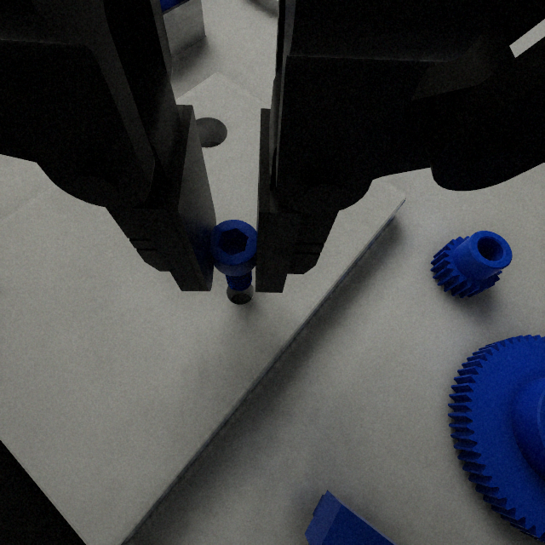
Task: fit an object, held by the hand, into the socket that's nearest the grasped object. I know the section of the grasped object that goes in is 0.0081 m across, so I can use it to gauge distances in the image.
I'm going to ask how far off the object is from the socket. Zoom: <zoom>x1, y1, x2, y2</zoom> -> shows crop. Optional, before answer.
<zoom>180, 200, 300, 320</zoom>
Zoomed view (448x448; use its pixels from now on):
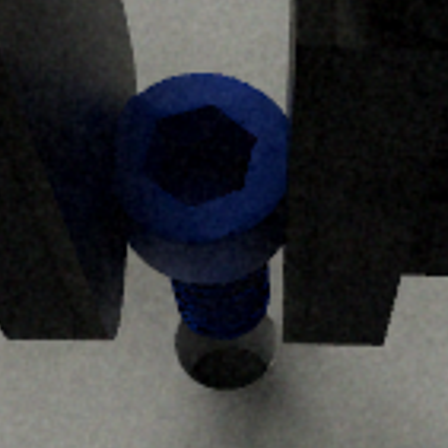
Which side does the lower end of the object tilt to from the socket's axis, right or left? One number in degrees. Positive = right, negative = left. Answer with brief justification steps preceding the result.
Lower end at [223, 296]
20 mm back along its center line: [208, 203]
If it were straight, that would be at [214, 191]
The difference has a component of 7.8 px left
At about 14.05 px/mm, that's 7.8 / 14.05 = 0.6 mm
Its back end leans asin(0.6 / 20) = 2° that way, so its lower end points right
Answer: 2
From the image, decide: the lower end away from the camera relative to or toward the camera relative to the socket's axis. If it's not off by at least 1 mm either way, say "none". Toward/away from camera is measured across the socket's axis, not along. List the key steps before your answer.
Lower end at [223, 296], socket at [226, 341]
Gap along the axis ≈ 5.8 mm
Pushed straight in, it lands at [225, 320]
Its miss has a component of 20.7 px away from the camera
Scale that way ≈ 10.32 px/mm
Offset = 20.7 / 10.32 = 2.0 mm
Answer: Away
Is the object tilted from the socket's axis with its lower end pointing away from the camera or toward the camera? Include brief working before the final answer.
Lower end at [223, 296]
20 mm back along its center line: [208, 203]
If it were straight, that would be at [214, 191]
The difference has a component of 11.3 px toward the camera
At about 12.49 px/mm, that's 11.3 / 12.49 = 0.9 mm
Its back end leans asin(0.9 / 20) = 3° that way, so its lower end points away from the camera
Answer: Away
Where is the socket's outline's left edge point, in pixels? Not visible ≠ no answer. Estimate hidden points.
[176, 346]
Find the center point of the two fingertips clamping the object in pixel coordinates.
[201, 164]
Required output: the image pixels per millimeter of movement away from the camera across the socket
10.4
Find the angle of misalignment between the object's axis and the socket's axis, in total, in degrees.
3
